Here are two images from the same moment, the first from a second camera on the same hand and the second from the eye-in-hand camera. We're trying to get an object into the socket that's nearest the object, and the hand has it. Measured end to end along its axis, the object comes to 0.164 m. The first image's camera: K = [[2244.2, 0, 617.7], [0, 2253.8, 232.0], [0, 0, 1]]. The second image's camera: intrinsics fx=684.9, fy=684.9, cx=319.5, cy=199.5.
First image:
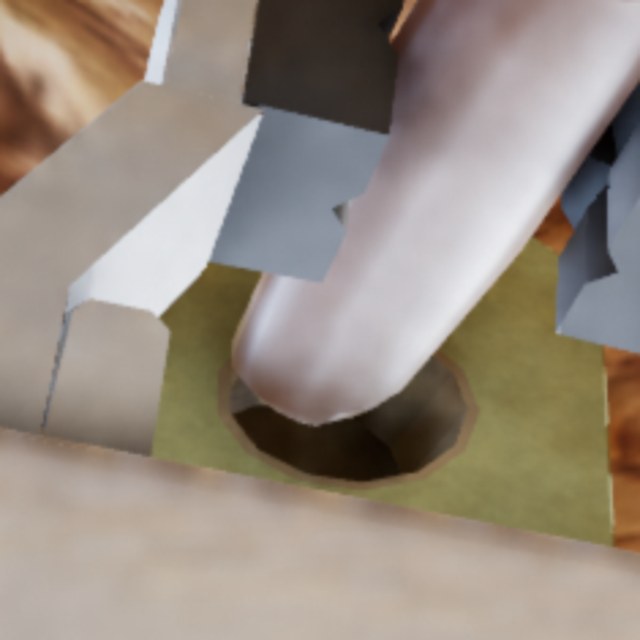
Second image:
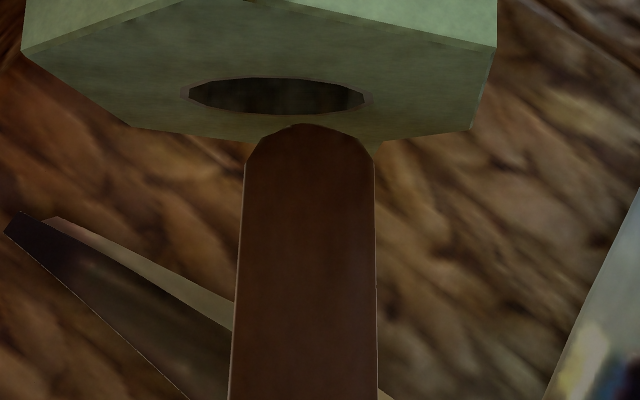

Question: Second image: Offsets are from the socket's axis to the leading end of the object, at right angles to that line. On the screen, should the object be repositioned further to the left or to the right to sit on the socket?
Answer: It should be repositioned further to the left.

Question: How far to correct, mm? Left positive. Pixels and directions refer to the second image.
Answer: 4.8 mm

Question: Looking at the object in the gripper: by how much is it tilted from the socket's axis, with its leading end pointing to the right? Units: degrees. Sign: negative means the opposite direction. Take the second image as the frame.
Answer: -1

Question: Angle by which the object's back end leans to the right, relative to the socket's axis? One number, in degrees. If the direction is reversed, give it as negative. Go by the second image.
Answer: +1

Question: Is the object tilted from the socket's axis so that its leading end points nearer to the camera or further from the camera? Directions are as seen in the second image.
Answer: further

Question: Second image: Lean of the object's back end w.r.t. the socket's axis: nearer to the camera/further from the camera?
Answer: nearer
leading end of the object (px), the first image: (314, 372)
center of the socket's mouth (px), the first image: (351, 401)
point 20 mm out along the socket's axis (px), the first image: (407, 326)
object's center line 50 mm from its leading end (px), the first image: (455, 159)
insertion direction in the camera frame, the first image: [-0.35, 0.39, 0.85]
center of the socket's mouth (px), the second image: (274, 97)
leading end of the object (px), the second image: (309, 135)
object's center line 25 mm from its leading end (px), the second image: (303, 333)
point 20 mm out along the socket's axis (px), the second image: (265, 252)
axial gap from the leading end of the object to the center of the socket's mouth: 0.0047 m
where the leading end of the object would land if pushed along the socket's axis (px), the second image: (311, 100)
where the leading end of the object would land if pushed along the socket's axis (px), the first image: (302, 389)

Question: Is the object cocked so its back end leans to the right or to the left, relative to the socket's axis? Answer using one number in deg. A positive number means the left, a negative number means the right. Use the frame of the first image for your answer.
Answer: +1

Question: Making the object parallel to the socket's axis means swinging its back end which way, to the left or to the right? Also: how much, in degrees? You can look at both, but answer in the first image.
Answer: right, 1 degree

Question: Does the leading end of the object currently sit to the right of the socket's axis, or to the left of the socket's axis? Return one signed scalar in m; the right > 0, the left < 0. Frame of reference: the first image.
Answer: -0.0047

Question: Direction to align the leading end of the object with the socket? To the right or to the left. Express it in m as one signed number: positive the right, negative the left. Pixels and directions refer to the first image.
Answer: +0.0047

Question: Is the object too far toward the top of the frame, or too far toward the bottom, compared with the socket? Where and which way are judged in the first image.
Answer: Too far toward the top
